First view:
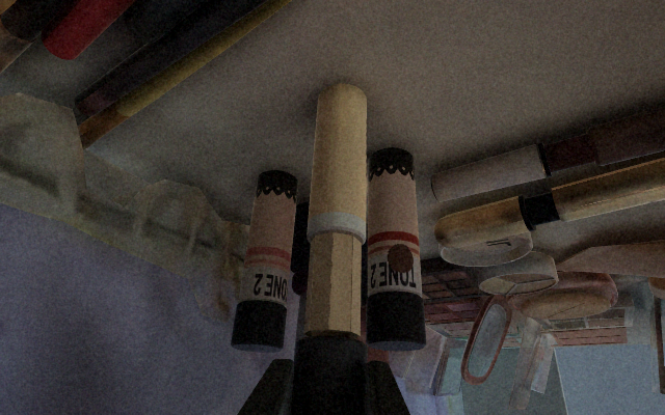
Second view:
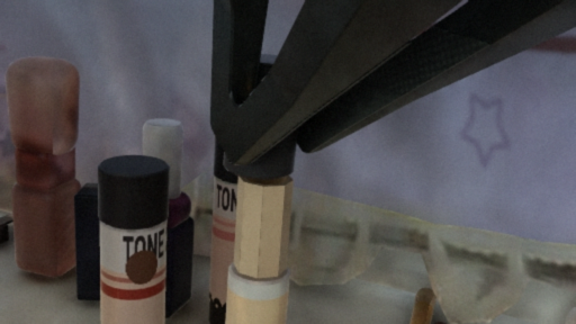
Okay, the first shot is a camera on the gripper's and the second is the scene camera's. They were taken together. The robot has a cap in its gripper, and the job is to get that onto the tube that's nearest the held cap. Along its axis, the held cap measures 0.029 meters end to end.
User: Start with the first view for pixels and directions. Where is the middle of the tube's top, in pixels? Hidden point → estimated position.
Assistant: (332, 335)
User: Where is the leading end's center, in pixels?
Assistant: (331, 342)
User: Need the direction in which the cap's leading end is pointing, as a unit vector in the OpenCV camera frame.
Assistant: [0.06, -0.87, 0.48]
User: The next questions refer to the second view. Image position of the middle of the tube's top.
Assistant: (265, 177)
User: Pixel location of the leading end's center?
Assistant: (258, 169)
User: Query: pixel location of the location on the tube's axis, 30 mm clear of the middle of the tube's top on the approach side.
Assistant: (273, 61)
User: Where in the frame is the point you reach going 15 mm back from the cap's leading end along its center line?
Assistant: (263, 113)
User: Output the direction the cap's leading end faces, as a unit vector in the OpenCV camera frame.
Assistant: [-0.09, 0.95, 0.29]
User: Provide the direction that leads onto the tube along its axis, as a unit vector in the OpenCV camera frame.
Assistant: [-0.08, 0.95, 0.29]
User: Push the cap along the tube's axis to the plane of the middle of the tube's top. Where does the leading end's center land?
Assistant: (258, 173)
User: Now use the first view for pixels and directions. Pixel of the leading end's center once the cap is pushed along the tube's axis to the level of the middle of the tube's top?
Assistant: (331, 338)
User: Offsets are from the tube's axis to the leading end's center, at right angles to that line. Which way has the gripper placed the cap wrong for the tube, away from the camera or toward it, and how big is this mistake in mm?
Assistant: Away from the camera, 3.6 mm.
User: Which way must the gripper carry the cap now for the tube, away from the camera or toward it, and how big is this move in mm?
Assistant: Toward the camera, 3.6 mm.
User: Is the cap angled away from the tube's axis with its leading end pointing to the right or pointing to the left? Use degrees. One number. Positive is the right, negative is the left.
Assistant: +1
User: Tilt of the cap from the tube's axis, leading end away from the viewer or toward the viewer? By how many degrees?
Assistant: 1 degree away
